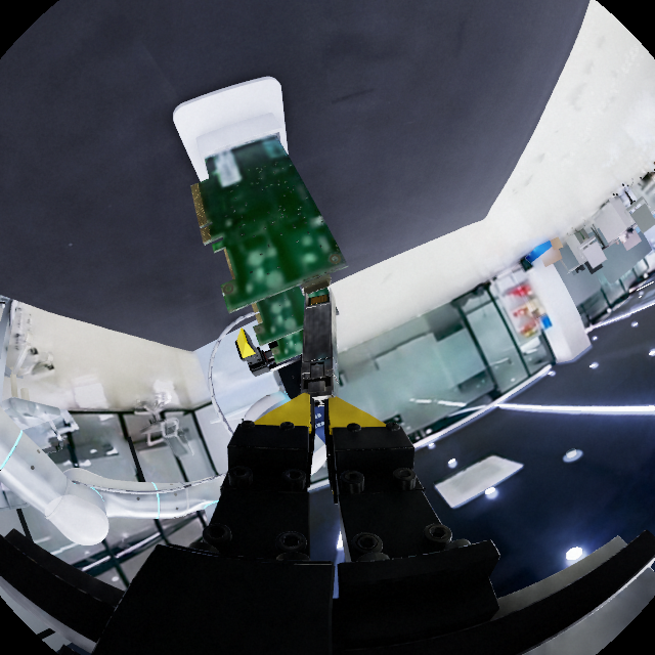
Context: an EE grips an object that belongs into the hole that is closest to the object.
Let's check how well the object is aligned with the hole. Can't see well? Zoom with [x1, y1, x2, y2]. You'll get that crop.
[260, 220, 420, 380]
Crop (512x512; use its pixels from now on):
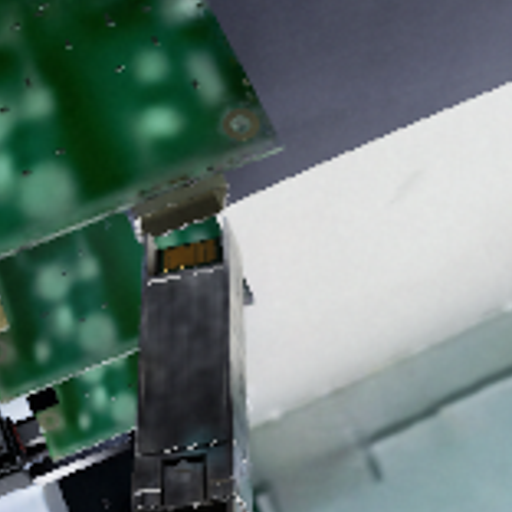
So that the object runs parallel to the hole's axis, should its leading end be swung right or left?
left
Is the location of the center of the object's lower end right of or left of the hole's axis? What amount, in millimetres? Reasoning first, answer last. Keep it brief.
Leading end at (193, 238), hole at (182, 214)
Gap along the axis ≈ 4.3 mm
Pushed straight in, it lands at (182, 215)
Its miss has a component of 0.7 px left
Scale that way ≈ 6.35 px/mm
Offset = 0.7 / 6.35 = 0.1 mm
Answer: left, 0.1 mm
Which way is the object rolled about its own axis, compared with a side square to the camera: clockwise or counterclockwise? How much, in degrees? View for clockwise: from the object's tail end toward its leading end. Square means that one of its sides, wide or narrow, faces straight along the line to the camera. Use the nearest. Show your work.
Across its leading end, its midline runs from (151, 247) to (235, 230)
Square to the camera, that would run from (149, 238) to (236, 239)
So it's rolled about 17° counterclockwise
Answer: counterclockwise, 17 degrees
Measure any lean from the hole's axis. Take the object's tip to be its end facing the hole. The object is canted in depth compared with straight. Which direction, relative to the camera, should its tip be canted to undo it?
Toward the camera
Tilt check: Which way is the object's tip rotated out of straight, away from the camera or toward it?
The tip is rotated 24° away from the camera.
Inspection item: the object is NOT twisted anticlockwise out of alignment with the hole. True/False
False
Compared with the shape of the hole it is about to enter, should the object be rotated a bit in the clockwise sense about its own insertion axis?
Yes
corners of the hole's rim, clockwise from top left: (139, 217), (224, 185), (223, 211), (143, 242)
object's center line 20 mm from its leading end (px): (192, 342)
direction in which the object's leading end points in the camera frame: [-0.01, -0.81, 0.58]
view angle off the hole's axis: 68 degrees
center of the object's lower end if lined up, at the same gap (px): (193, 237)
